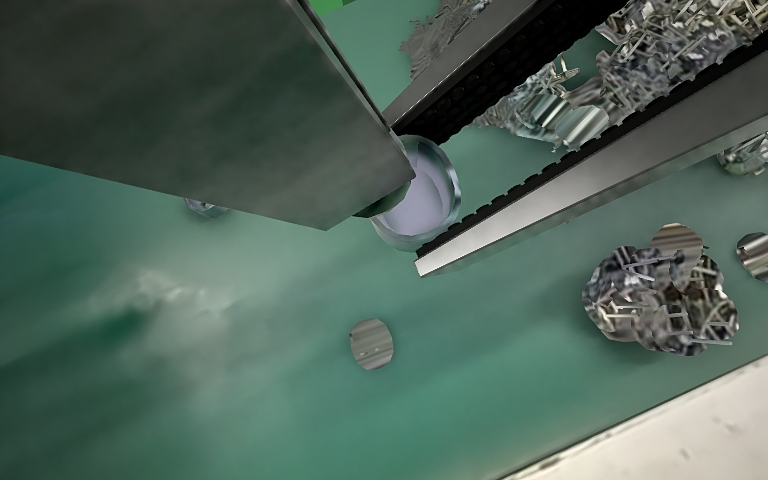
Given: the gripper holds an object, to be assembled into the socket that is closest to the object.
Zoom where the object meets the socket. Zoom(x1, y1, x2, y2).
zoom(210, 50, 520, 360)
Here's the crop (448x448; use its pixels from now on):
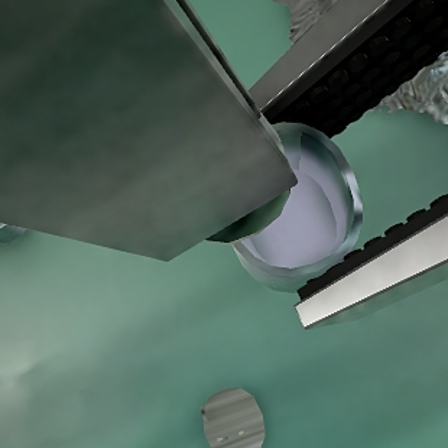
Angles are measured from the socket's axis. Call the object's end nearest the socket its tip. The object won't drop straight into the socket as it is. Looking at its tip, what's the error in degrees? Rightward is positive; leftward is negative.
+13°
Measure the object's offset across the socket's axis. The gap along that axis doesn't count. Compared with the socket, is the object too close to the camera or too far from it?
Too far
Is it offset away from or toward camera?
Away
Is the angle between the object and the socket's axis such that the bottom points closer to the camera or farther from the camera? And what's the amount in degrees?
5° farther
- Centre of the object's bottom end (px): (224, 170)
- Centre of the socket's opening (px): (288, 196)
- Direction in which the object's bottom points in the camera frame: [0.29, 0.13, 0.95]
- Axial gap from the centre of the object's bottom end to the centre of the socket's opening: 5.0 mm
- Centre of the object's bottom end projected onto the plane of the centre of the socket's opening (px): (228, 183)
